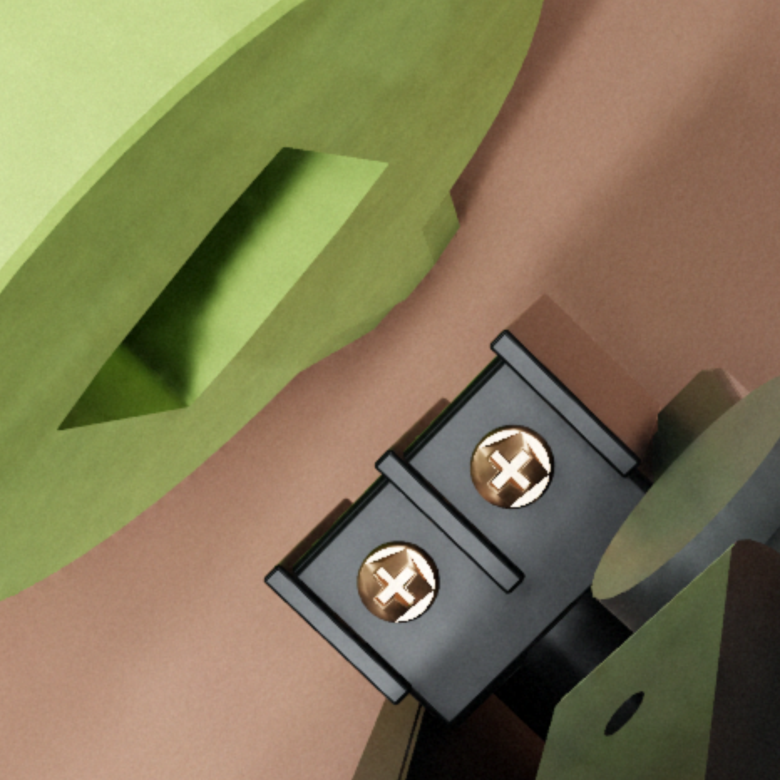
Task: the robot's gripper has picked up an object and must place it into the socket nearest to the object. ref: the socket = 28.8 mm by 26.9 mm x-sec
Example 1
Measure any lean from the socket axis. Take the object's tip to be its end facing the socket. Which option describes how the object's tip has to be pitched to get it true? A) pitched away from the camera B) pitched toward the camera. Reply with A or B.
A
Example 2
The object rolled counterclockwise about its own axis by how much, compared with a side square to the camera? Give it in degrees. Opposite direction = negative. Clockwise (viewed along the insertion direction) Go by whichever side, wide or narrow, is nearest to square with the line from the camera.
15
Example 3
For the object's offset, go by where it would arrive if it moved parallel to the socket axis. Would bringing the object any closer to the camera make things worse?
Yes
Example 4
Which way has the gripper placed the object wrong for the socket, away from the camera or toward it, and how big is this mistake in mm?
Toward the camera, 5.2 mm.
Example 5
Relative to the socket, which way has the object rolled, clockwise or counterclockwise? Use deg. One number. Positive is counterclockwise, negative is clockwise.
0
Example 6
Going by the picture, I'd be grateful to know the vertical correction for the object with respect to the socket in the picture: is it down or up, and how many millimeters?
Down, 1.7 mm
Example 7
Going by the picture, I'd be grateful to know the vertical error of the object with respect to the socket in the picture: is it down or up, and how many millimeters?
Up, 1.7 mm
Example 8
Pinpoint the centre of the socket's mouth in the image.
x=231, y=289
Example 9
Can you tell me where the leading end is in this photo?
x=410, y=427
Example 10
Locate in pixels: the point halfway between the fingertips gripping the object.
x=643, y=612
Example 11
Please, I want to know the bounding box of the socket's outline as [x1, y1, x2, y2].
[49, 145, 392, 432]
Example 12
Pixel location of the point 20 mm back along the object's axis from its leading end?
x=592, y=603
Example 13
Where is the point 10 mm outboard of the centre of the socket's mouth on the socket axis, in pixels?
x=319, y=371
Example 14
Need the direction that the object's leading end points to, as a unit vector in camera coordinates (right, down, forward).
[-0.72, -0.69, -0.08]
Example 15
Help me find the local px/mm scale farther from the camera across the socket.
3.5
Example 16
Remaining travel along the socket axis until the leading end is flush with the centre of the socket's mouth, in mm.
19.5 mm
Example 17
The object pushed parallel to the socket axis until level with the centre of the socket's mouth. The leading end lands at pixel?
x=232, y=261
